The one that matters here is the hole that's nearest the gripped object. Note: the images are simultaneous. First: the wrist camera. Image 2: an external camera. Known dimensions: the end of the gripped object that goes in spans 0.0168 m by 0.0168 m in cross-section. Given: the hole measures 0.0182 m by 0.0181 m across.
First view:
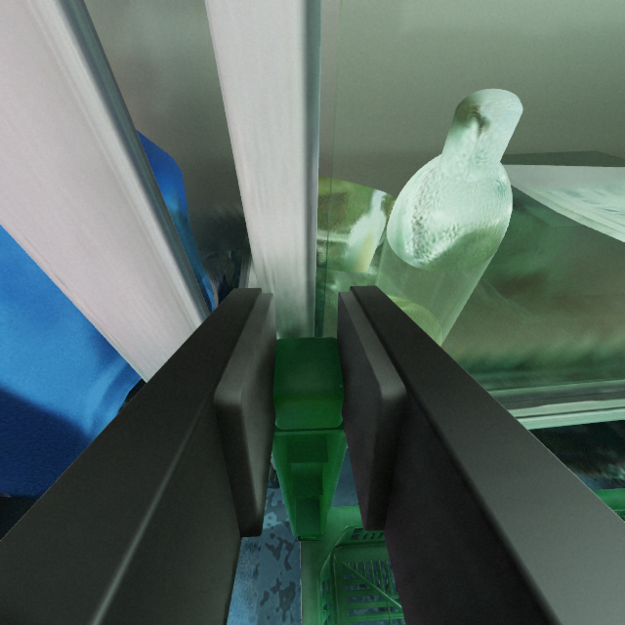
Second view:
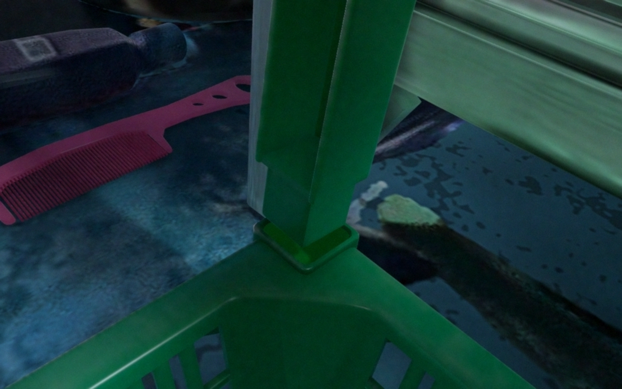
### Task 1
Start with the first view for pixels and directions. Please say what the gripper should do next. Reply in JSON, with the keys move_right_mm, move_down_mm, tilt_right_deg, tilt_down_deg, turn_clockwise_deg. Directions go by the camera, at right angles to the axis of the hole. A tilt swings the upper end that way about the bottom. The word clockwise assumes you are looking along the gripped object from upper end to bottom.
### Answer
{"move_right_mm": 2.2, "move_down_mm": 0.5, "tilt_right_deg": 0, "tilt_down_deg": 4, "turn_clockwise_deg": -1}
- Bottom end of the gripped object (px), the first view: [308, 521]
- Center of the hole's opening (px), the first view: [310, 522]
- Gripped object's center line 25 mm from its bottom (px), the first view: [308, 514]
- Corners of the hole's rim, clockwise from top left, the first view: [298, 507], [321, 506], [323, 536], [299, 538]
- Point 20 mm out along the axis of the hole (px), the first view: [311, 518]
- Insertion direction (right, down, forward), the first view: [-0.01, 0.70, 0.72]
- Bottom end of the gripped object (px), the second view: [303, 220]
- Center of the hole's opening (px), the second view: [306, 229]
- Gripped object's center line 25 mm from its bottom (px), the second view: [318, 142]
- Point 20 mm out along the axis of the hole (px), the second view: [315, 170]
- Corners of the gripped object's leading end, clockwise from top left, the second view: [259, 214], [304, 192], [347, 225], [302, 251]
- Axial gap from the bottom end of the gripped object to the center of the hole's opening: 1 mm
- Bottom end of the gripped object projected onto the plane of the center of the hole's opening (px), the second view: [302, 224]
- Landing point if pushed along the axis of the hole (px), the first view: [308, 521]
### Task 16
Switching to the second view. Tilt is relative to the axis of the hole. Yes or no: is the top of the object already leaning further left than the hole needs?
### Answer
no
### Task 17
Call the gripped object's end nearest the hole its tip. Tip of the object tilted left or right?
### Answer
Left
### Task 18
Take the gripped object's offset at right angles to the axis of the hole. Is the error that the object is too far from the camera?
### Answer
Yes
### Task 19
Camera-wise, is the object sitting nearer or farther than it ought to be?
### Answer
farther
